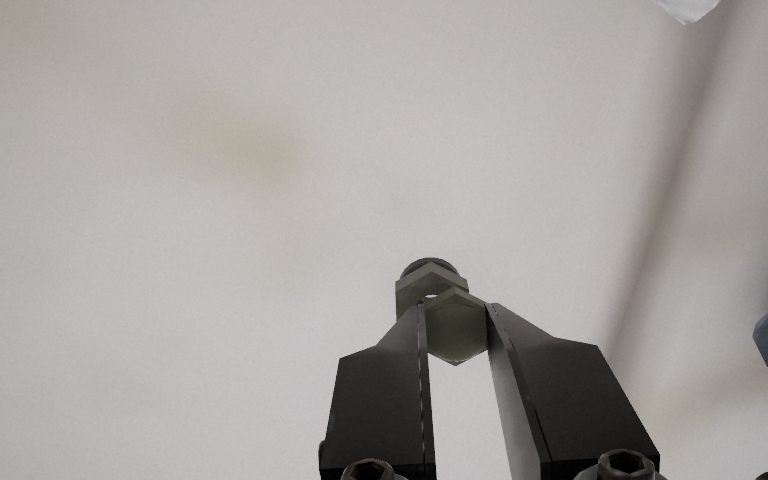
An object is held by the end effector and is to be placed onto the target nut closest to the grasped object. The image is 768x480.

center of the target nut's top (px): (432, 311)
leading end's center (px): (454, 320)
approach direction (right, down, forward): [0.01, -0.35, 0.94]
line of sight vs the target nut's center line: 26°
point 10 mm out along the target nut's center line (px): (435, 336)
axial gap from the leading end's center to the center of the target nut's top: 0.2 cm
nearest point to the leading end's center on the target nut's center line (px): (433, 316)
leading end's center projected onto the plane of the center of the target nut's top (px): (453, 316)

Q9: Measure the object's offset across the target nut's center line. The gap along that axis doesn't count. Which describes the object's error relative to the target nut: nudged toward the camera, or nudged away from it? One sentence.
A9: It's nudged away from the camera.

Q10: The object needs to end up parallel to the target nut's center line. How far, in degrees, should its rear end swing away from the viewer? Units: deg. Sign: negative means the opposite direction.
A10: 0
